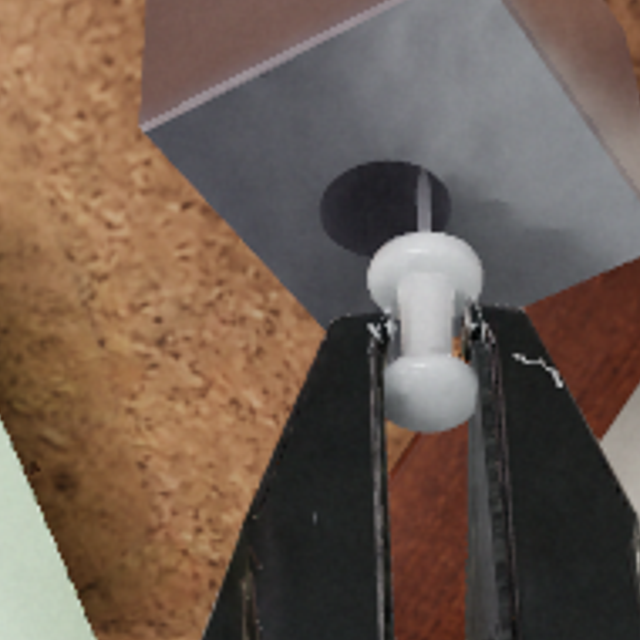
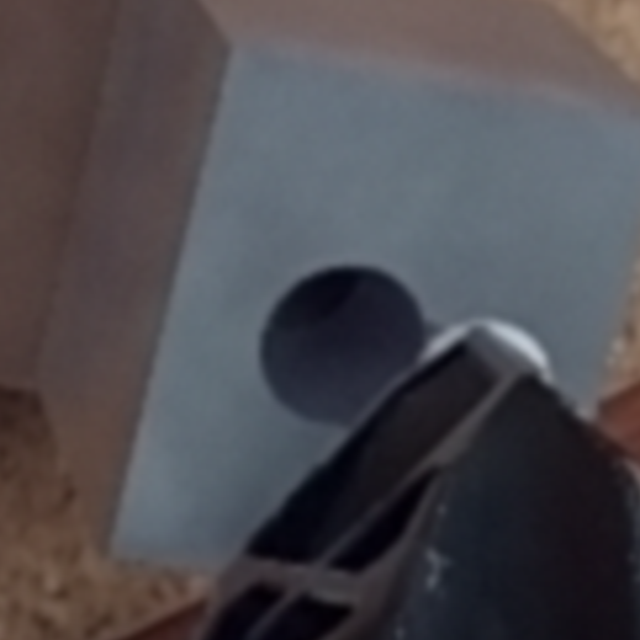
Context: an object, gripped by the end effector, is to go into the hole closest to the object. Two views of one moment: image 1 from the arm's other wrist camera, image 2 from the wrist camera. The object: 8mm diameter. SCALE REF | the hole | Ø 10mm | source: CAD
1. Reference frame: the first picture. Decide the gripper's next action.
Tilt the object's rear end 3 degrees to the right, pivoting on its leading end. Shift the object 3 mm to the left and 4 mm further from the camera. Then guide it straight in.
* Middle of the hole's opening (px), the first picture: (385, 210)
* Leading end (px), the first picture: (422, 166)
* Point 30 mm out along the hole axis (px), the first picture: (409, 527)
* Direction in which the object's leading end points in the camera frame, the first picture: [0.00, -0.68, 0.73]
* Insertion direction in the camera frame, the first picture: [-0.05, -0.70, 0.72]
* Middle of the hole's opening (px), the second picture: (343, 345)
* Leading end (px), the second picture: (427, 320)
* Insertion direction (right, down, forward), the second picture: [-0.29, -0.38, 0.88]
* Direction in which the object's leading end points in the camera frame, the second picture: [-0.27, -0.34, 0.90]
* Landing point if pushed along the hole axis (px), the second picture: (426, 320)
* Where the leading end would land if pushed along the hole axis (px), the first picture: (422, 165)
